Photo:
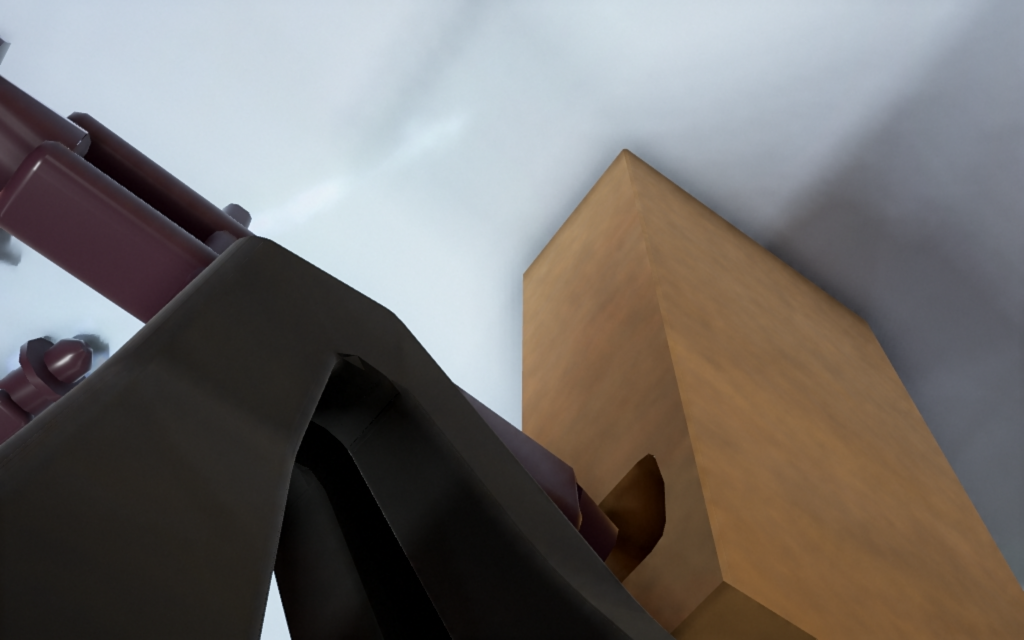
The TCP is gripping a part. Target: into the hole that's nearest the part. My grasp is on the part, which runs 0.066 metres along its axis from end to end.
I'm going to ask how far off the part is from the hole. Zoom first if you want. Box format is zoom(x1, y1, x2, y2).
zoom(440, 370, 710, 640)
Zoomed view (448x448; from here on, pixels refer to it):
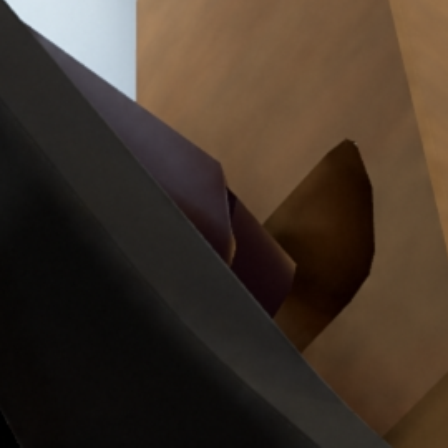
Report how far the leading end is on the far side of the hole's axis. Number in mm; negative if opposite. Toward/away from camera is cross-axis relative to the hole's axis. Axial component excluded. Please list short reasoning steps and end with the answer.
Leading end at [257, 299], hole at [305, 258]
Gap along the axis ≈ 0.4 mm
Pushed straight in, it lands at [263, 303]
Its miss has a component of 13.5 px to the far side
Scale that way ≈ 8.26 px/mm
Offset = 13.5 / 8.26 = 1.6 mm
Final answer: 1.6
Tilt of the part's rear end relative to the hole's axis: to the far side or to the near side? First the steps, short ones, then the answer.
Leading end at [257, 299]
10 mm back along its center line: [105, 194]
If it were straight, that would be at [94, 200]
The difference has a component of 5.1 px to the near side
At about 6.46 px/mm, that's 5.1 / 6.46 = 0.8 mm
Its rear end leans asin(0.8 / 10) = 5° that way, so its leading end points to the far side
Final answer: Near side
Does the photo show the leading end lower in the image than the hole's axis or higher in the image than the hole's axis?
Lower
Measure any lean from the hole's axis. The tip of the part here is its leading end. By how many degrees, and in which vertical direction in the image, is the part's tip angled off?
3° down
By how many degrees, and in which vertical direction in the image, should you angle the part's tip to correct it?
3° up
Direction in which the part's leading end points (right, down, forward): [0.76, 0.57, 0.32]
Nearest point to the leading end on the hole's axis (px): [299, 254]
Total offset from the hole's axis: 3.4 mm
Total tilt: 6°
